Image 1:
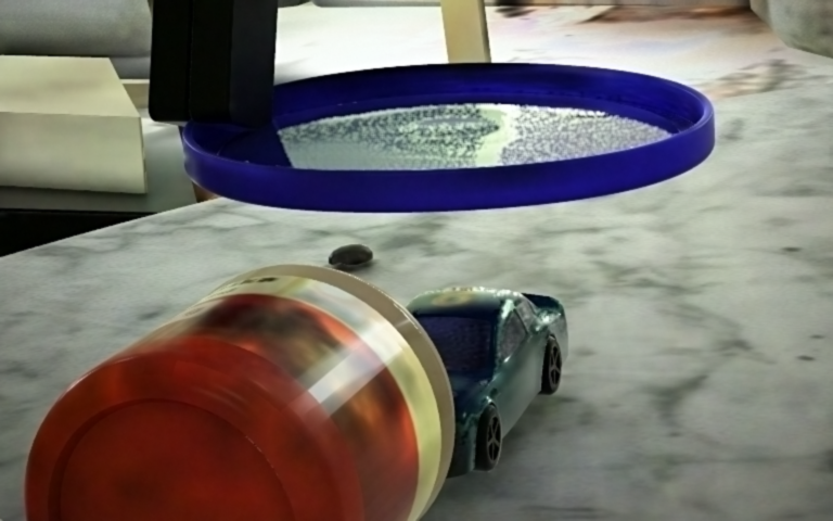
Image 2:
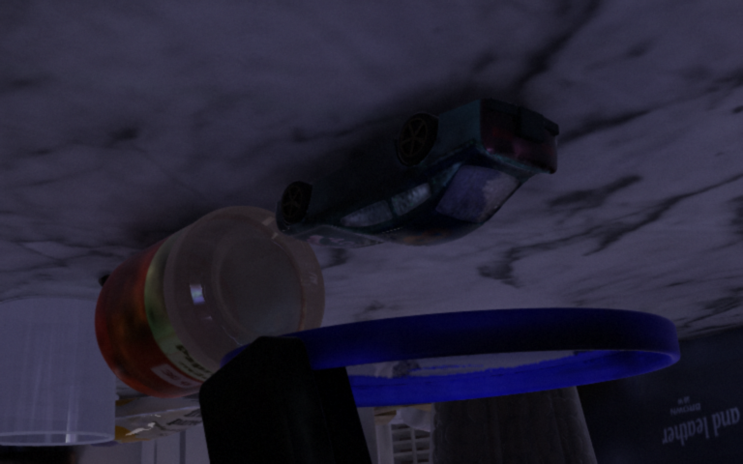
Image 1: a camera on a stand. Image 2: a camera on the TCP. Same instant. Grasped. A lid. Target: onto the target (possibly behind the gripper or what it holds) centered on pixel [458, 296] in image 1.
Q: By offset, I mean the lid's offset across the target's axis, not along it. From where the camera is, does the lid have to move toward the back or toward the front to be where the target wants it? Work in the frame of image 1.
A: front

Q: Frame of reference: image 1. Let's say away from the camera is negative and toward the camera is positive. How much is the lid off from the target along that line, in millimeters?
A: -2 mm

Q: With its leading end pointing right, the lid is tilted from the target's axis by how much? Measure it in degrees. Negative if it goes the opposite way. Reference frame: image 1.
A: -0.9

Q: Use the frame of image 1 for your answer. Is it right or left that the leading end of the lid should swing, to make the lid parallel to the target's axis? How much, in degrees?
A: Right, 0.9°

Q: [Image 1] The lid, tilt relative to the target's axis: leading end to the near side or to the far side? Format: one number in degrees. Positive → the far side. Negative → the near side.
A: 1.4
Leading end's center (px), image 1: (449, 154)
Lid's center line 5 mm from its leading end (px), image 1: (447, 124)
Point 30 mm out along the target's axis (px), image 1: (447, 119)
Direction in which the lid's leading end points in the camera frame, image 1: [0.05, 0.96, 0.27]
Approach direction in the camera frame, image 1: [0.06, 0.97, 0.24]
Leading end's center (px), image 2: (442, 348)
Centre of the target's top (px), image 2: (429, 237)
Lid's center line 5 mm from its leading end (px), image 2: (445, 373)
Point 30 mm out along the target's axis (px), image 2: (442, 380)
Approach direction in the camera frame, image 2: [-0.06, -0.95, 0.32]
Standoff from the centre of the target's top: 24 mm
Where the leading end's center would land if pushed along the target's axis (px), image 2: (432, 234)
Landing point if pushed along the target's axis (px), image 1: (457, 293)
